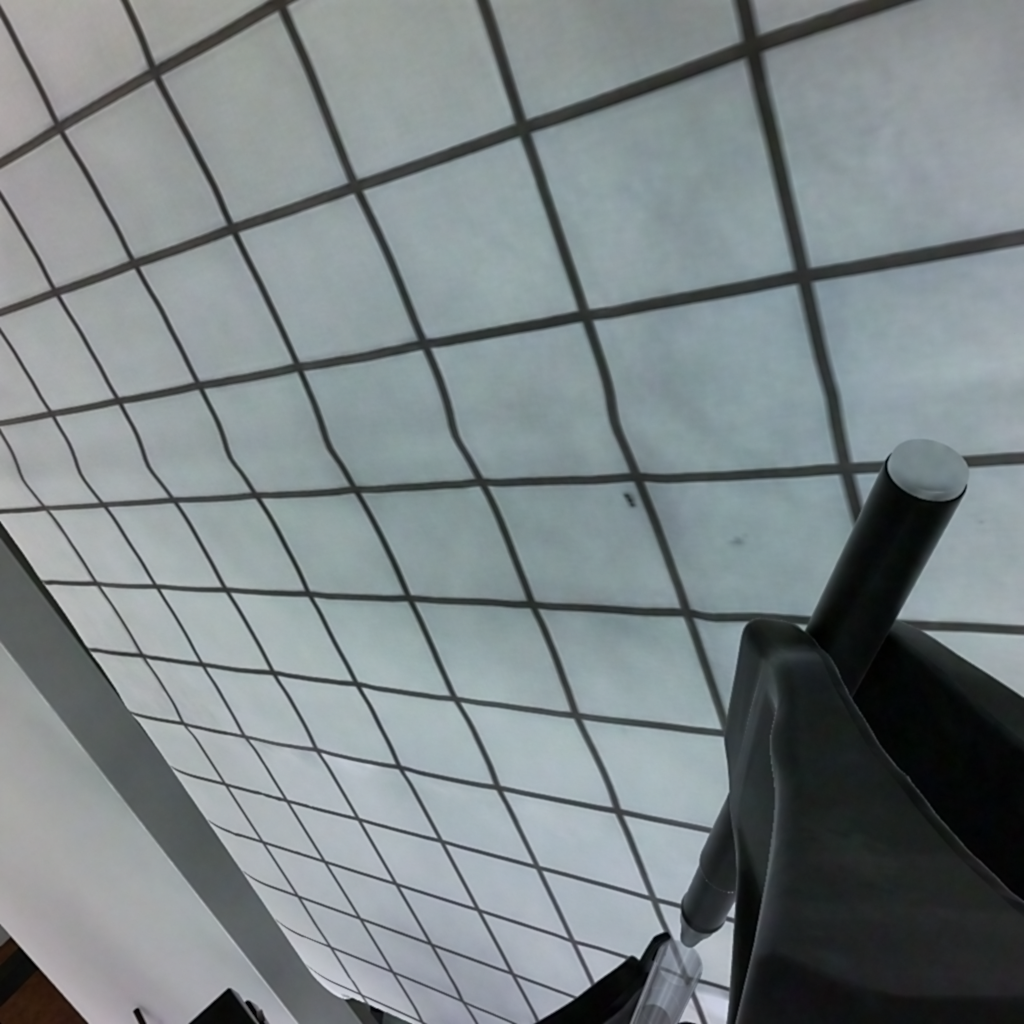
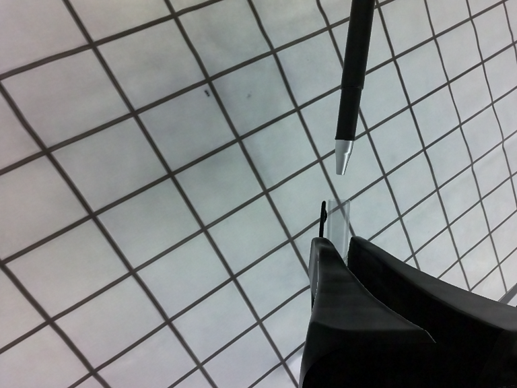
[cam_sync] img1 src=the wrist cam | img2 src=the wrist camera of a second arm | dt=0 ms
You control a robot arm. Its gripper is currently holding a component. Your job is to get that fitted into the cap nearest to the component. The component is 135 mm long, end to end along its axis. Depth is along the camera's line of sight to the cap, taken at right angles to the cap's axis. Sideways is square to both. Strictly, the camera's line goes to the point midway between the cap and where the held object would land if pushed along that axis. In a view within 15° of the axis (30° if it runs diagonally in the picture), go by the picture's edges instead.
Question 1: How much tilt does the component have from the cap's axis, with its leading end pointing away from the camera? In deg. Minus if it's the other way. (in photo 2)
4
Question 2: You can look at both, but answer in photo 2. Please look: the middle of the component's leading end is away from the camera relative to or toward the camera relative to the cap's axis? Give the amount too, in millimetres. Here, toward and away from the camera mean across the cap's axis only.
0 mm
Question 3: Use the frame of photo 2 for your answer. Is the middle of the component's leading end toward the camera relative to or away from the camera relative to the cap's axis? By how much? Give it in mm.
0 mm
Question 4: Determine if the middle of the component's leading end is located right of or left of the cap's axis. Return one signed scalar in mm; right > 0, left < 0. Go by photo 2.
0
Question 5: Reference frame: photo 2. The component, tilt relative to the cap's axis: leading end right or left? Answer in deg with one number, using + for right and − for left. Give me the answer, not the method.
-5
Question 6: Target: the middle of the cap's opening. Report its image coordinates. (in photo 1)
(679, 963)
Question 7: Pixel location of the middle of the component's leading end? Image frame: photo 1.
(688, 939)
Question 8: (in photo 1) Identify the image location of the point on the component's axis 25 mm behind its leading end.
(712, 891)
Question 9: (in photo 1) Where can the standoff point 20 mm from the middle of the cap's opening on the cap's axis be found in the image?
(698, 919)
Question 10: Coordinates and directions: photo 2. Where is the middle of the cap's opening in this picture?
(339, 200)
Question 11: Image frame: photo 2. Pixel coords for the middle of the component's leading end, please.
(340, 174)
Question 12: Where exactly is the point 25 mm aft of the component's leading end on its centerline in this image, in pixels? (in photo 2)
(347, 117)
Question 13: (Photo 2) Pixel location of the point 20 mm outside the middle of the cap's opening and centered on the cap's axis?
(341, 156)
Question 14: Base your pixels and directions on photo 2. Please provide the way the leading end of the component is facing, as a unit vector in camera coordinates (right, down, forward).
[-0.07, 0.98, 0.19]
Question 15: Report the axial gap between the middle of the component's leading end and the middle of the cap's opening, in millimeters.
12
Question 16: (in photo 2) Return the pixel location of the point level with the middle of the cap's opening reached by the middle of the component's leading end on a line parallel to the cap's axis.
(339, 200)
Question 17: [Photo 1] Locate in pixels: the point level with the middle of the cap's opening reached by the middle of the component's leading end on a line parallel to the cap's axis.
(678, 963)
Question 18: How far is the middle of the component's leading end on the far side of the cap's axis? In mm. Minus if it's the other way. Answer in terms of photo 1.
0
